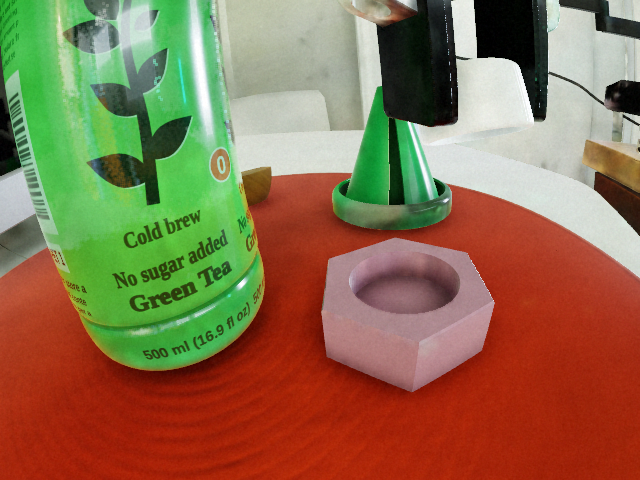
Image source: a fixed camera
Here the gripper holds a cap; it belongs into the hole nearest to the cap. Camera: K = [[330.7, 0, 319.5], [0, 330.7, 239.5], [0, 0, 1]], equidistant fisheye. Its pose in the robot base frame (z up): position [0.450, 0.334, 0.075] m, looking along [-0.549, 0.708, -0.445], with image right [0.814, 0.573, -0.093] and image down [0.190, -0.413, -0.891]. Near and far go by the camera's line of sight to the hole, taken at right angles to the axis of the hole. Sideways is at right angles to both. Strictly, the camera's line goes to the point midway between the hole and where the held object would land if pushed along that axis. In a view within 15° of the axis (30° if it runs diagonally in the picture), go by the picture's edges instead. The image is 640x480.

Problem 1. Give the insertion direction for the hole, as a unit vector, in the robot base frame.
[0.00, 0.00, -1.00]
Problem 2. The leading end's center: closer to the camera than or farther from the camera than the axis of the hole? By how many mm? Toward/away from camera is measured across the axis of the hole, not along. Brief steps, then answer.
Leading end at [478, 135], hole at [405, 278]
Gap along the axis ≈ 39.5 mm
Pushed straight in, it lands at [466, 268]
Its miss has a component of 15.2 px farther from the camera
Scale that way ≈ 1.83 px/mm
Offset = 15.2 / 1.83 = 8.3 mm
Answer: farther, 8.3 mm
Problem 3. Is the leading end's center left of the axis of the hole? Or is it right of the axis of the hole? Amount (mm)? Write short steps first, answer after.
Leading end at [478, 135], hole at [405, 278]
Gap along the axis ≈ 39.5 mm
Pushed straight in, it lands at [466, 268]
Its miss has a component of 60.8 px right
Scale that way ≈ 3.35 px/mm
Offset = 60.8 / 3.35 = 18.1 mm
Answer: right, 18.1 mm
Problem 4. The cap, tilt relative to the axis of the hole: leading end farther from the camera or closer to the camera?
closer
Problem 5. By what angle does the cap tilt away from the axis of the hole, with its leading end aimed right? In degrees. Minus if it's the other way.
13
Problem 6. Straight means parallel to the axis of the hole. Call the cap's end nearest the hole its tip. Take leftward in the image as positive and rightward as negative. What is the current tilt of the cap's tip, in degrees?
-13°
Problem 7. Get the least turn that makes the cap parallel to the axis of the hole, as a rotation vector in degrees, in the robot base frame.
[10, 16, 0]
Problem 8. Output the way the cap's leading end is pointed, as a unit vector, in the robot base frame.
[0.27, -0.18, -0.95]
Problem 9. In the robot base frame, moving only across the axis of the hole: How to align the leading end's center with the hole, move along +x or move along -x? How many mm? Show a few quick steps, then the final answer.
Move right ≈ -18.1 mm, along [0.97, 0.25, 0.00]
Move farther from the camera ≈ -8.3 mm, along [-0.25, 0.97, 0.00]
x: -18.1 × 0.97 + -8.3 × -0.25 = -15.5 mm
Answer: -x, 15.5 mm
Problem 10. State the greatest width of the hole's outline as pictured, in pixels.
111 px
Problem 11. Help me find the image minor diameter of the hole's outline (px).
63 px
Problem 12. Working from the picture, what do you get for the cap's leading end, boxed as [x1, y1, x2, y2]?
[422, 125, 535, 146]
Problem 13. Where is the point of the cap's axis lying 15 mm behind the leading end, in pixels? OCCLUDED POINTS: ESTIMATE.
[465, 80]
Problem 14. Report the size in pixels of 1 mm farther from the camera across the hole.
2.0
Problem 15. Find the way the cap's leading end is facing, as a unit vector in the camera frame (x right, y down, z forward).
[0.21, 0.97, 0.14]
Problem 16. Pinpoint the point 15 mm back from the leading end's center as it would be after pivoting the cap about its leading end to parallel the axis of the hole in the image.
[478, 77]
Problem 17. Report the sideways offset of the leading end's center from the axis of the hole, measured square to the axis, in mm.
19.9 mm
